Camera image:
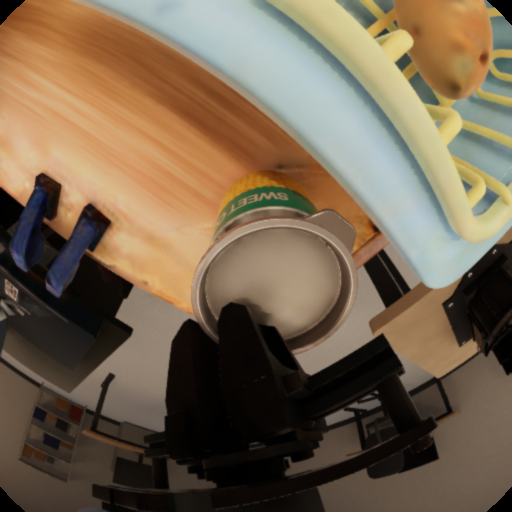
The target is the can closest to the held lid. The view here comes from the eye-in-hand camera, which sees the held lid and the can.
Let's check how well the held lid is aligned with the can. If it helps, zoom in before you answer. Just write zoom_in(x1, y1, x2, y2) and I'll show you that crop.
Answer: zoom_in(160, 160, 400, 400)
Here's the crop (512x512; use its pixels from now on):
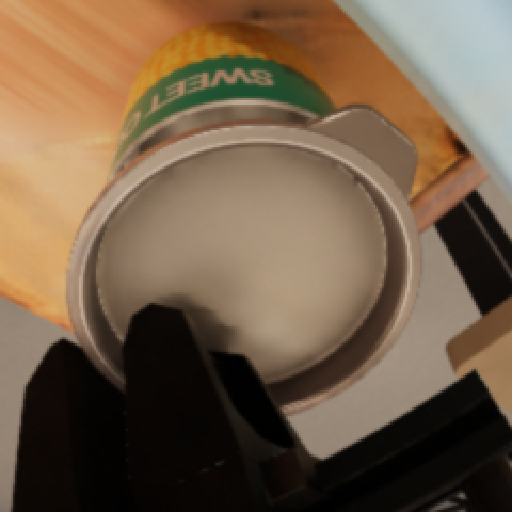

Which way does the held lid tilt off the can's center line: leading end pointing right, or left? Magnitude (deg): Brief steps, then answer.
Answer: Leading end at [244, 276]
10 mm back along its center line: [251, 309]
If it were straight, that would be at [248, 318]
The difference has a component of 3.8 px right
At about 5.99 px/mm, that's 3.8 / 5.99 = 0.6 mm
Its rear end leans asin(0.6 / 10) = 3° that way, so its leading end points left
So: left, 3°

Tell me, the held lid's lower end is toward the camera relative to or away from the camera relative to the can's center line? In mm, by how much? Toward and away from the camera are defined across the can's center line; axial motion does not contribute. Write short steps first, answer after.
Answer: Leading end at [244, 276], can at [240, 227]
Gap along the axis ≈ 18.5 mm
Pushed straight in, it lands at [237, 215]
Its miss has a component of 13.0 px toward the camera
Scale that way ≈ 3.68 px/mm
Offset = 13.0 / 3.68 = 3.5 mm
So: toward, 3.5 mm

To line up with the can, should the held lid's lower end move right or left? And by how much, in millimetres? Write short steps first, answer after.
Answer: Leading end at [244, 276], can at [240, 227]
Gap along the axis ≈ 18.5 mm
Pushed straight in, it lands at [237, 215]
Its miss has a component of 1.9 px left
Scale that way ≈ 4.7 px/mm
Offset = 1.9 / 4.7 = 0.4 mm
So: right, 0.4 mm

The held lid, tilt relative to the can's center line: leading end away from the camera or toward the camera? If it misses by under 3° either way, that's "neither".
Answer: away

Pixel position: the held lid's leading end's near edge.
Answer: [224, 133]

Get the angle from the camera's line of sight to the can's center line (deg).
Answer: 39°

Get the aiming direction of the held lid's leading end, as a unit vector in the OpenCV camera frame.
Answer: [-0.06, -0.42, 0.91]
